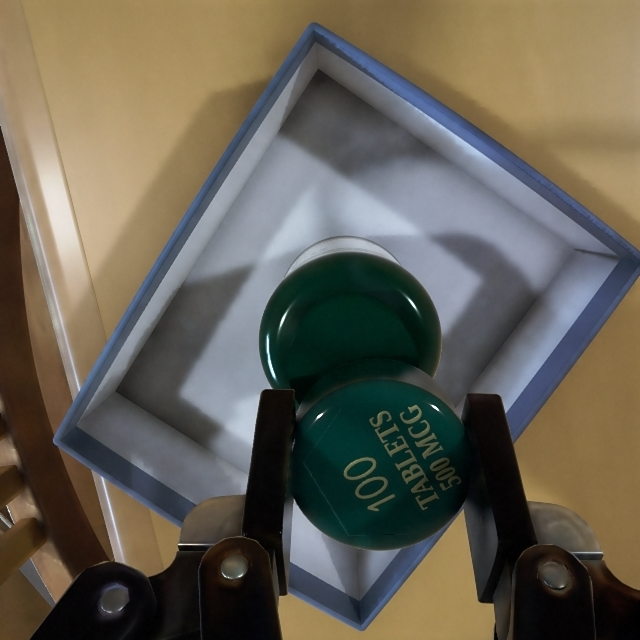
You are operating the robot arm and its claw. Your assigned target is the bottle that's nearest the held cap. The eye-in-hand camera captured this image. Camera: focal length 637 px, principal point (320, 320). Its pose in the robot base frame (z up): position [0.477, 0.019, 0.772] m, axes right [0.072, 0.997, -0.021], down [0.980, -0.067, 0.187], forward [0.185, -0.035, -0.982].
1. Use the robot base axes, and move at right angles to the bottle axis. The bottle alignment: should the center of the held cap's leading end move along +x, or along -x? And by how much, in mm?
-x, 17 mm
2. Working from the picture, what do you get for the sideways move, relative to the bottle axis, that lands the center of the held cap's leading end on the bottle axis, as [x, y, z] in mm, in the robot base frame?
[-16.7, -4.4, 0.0]
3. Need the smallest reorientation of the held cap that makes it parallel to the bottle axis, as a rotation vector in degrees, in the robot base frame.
[-1, -3, 0]
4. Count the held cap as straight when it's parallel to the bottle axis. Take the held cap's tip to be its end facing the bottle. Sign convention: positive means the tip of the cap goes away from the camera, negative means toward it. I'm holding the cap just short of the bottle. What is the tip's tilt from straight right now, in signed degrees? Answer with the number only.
-3
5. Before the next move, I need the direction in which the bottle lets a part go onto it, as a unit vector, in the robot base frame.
[0.00, 0.00, -1.00]
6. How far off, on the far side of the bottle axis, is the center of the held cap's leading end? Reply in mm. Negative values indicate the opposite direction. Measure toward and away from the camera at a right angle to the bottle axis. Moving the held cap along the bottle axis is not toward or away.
17
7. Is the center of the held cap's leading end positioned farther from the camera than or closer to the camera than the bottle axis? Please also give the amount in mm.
farther, 17 mm
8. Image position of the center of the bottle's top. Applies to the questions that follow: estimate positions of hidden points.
(352, 368)
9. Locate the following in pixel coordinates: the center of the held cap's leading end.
(375, 436)
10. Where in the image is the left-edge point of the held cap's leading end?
(294, 447)
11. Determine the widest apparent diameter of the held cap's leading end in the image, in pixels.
166 px
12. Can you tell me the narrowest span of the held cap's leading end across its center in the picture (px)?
153 px
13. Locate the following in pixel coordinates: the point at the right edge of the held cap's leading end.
(459, 425)
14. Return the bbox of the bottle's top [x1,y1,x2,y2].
[286, 304, 418, 431]
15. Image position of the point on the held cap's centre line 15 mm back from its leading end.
(379, 465)
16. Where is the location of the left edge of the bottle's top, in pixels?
(287, 378)
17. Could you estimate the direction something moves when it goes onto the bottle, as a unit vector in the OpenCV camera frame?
[0.02, -0.19, 0.98]
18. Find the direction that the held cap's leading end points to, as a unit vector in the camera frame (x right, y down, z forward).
[0.04, -0.24, 0.97]
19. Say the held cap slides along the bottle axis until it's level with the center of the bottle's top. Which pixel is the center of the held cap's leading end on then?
(375, 434)
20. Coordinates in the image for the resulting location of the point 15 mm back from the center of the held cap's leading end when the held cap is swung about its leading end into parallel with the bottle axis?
(380, 462)
